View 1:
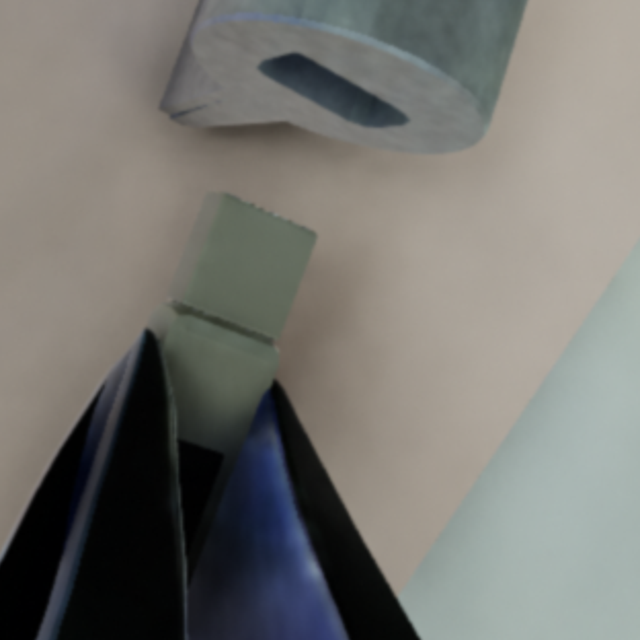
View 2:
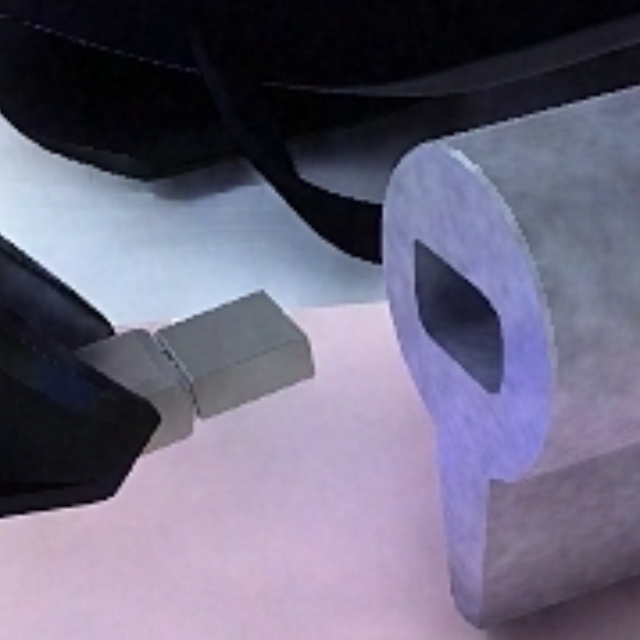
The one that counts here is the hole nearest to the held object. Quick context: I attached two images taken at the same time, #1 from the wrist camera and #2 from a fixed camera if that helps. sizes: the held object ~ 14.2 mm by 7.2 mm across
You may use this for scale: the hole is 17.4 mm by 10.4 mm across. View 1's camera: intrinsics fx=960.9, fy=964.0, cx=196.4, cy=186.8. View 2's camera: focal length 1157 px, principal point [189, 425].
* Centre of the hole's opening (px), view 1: [333, 93]
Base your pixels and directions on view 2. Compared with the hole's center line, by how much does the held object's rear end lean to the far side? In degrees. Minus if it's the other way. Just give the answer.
2
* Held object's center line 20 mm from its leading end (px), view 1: [193, 394]
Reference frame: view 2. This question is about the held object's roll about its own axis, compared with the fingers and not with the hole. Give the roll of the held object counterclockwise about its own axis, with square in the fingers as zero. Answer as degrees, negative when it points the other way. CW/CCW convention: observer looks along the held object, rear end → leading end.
-1
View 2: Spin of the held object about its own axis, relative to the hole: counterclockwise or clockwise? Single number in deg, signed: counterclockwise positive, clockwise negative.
2
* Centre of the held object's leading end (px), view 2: [290, 330]
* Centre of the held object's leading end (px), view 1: [263, 211]
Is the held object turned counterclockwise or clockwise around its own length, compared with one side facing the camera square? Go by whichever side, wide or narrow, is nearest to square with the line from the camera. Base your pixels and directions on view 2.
Clockwise
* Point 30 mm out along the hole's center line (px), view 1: [244, 355]
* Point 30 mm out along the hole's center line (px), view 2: [163, 405]
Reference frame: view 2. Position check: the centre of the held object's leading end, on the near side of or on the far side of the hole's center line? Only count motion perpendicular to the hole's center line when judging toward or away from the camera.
Far side
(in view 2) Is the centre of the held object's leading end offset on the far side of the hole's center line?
Yes
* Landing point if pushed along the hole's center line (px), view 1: [310, 75]
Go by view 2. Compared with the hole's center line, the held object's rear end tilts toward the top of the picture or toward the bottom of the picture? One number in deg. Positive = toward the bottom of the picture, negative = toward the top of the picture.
5
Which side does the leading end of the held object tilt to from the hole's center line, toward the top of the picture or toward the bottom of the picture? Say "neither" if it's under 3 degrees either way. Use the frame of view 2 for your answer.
Up
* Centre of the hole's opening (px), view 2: [456, 317]
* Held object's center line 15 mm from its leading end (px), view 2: [146, 386]
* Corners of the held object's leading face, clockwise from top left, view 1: [205, 188], [224, 190], [320, 233], [299, 229]
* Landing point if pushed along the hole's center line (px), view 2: [435, 287]
